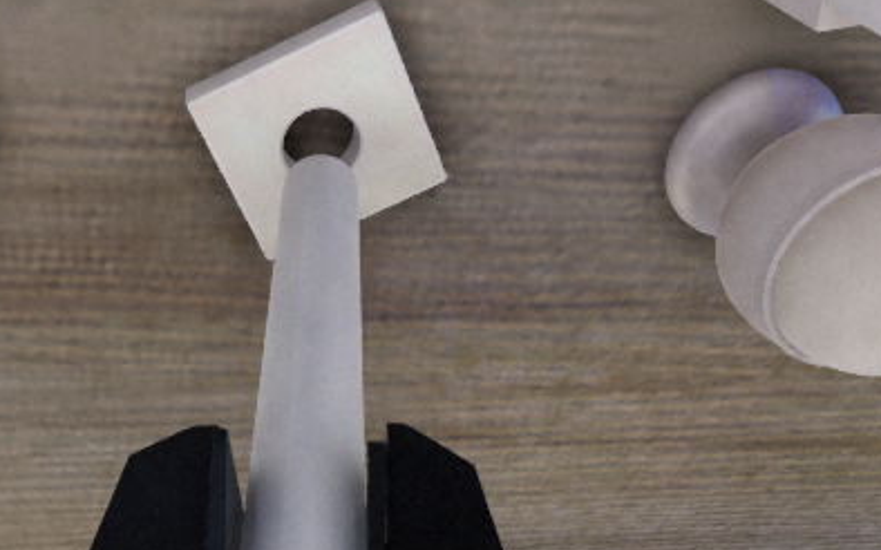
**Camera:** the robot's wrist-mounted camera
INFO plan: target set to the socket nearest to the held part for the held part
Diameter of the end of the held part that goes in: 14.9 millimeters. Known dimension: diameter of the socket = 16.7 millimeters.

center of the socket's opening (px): [321, 146]
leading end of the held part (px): [320, 189]
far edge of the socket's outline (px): [332, 180]
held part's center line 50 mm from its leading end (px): [310, 319]
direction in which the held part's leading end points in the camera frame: [0.07, -0.57, 0.82]
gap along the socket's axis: 29.0 mm
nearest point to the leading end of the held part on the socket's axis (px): [340, 204]
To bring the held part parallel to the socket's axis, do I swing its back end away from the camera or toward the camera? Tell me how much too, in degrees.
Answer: away, 4°
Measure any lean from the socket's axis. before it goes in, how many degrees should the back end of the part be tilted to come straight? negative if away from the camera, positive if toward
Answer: -4°
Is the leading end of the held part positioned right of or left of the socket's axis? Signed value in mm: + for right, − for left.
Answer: -3.0
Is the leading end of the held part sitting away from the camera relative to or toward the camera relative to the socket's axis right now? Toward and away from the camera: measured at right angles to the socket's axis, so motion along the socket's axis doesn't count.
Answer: toward
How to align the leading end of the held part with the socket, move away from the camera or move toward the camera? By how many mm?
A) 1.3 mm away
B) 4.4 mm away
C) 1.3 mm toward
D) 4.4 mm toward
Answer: B
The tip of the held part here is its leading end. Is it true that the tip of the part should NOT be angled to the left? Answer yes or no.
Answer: no
